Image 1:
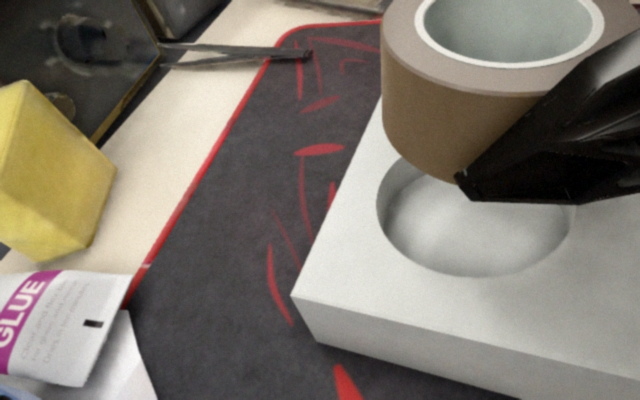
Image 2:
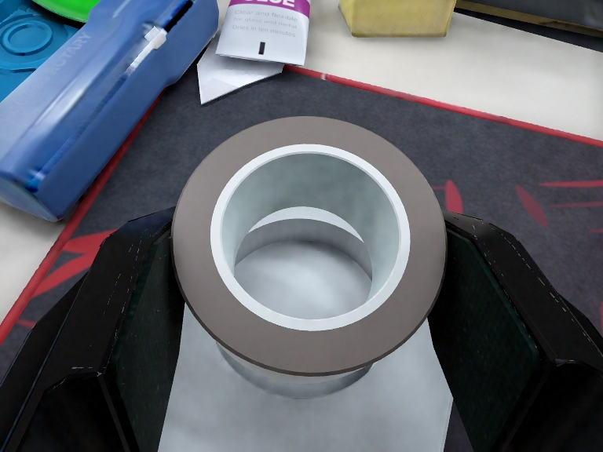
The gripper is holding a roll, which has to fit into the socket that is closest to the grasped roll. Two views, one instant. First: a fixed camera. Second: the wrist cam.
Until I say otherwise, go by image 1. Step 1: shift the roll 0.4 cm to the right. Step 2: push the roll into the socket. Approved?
Not yet. That move goes the wrong way. Tilt the roll's tail end 7 deg to the left, pivoting on its lower end. Shift the roll 0.4 cm to the left. Then push it straight in.
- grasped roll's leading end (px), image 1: [486, 115]
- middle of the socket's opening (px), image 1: [469, 195]
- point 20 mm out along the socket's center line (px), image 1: [468, 145]
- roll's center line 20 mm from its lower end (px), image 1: [500, 38]
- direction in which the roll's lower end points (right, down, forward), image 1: [0.12, 0.65, 0.75]
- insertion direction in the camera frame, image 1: [0.24, 0.64, 0.73]
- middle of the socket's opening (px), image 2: [301, 299]
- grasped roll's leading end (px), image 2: [303, 269]
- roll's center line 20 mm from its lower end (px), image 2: [309, 239]
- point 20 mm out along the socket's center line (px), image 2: [306, 271]
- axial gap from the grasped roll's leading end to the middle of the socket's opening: 3.0 cm
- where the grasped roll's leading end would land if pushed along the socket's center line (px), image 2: [297, 311]
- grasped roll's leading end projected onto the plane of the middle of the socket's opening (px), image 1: [484, 197]
